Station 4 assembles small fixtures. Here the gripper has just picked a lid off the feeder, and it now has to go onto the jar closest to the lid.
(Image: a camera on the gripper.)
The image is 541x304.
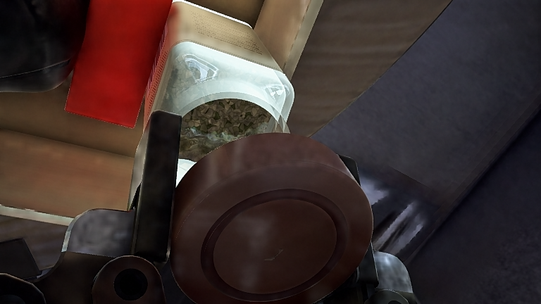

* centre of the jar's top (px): (227, 154)
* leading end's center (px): (263, 213)
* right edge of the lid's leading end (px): (352, 185)
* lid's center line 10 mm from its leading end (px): (273, 242)
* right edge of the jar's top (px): (291, 135)
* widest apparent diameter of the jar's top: 134 px
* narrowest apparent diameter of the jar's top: 117 px
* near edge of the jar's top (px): (208, 94)
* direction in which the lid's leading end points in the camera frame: [-0.23, -0.52, 0.82]
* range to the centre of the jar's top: 13.6 cm
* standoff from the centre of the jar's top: 30.3 mm
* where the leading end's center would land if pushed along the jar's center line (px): (243, 152)
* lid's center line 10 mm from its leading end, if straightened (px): (272, 240)

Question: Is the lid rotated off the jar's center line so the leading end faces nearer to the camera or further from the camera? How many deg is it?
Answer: nearer, 4°

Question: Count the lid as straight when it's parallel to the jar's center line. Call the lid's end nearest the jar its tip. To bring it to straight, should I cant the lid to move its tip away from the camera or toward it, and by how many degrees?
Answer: Tip away from the camera, 4°
